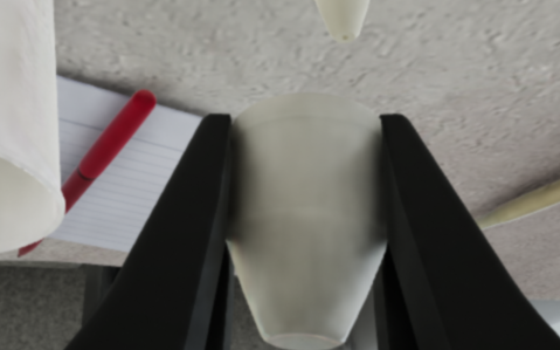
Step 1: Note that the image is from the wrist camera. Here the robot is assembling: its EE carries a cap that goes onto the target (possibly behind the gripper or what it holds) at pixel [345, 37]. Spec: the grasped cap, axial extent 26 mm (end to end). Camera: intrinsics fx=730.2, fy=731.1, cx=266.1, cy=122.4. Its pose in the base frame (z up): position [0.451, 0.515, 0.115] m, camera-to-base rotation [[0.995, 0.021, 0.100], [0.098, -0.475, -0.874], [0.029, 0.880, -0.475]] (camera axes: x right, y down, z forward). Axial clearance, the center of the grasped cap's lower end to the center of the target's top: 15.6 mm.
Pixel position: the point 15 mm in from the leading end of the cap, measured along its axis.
[305, 247]
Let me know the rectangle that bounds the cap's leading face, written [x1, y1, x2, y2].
[231, 91, 386, 170]
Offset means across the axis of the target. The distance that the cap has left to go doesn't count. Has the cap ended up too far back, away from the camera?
No
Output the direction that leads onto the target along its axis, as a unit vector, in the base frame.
[0.00, 0.00, -1.00]
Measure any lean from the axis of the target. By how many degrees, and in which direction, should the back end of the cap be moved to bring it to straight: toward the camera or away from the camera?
3°, away from the camera
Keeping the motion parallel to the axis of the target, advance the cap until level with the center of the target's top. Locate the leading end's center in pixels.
[301, 32]
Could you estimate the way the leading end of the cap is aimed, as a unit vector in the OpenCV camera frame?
[0.05, -0.85, 0.52]
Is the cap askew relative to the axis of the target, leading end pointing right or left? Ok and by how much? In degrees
Right, 4°
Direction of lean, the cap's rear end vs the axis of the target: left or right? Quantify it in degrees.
Left, 4°
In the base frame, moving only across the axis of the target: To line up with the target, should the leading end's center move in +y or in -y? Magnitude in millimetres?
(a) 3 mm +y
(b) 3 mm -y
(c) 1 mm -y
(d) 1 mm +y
c
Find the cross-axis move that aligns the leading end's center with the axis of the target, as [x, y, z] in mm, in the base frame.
[6.1, -0.9, 0.0]
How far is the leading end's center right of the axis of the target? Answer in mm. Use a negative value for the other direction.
-6
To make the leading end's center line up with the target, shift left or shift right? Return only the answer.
Right
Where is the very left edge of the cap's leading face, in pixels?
[232, 135]
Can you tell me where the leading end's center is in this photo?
[308, 134]
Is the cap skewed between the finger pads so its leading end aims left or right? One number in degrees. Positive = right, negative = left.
2
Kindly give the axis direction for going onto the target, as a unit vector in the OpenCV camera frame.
[-0.03, -0.88, 0.47]
